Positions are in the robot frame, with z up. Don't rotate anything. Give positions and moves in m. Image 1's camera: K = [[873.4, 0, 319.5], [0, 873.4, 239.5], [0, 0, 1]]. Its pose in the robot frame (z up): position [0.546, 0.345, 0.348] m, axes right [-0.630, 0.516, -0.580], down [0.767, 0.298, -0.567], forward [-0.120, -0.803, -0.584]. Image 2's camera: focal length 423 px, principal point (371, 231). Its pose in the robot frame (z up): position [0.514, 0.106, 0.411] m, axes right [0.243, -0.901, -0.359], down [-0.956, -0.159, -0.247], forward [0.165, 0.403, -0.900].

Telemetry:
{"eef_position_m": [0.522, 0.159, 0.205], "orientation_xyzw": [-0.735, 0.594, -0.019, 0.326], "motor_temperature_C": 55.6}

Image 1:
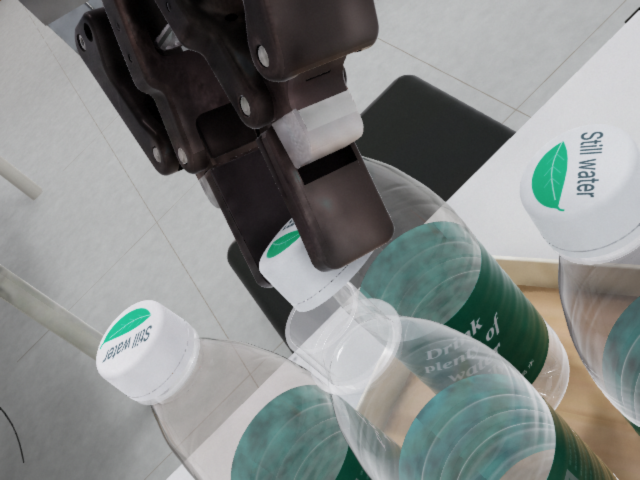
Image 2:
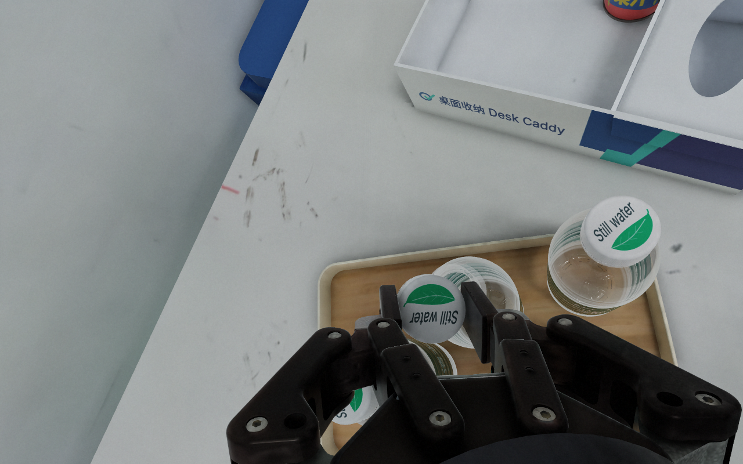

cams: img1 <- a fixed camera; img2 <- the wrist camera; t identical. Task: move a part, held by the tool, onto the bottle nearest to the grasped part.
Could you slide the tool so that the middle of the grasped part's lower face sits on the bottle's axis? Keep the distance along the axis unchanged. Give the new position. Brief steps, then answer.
Now at [0.522, 0.159, 0.205]
Move by [0.013, -0.007, 0.000]
x: 0.522 + 0.013 = 0.535
y: 0.159 - 0.007 = 0.152
z: 0.205 + 0.000 = 0.205
=> [0.535, 0.152, 0.205]
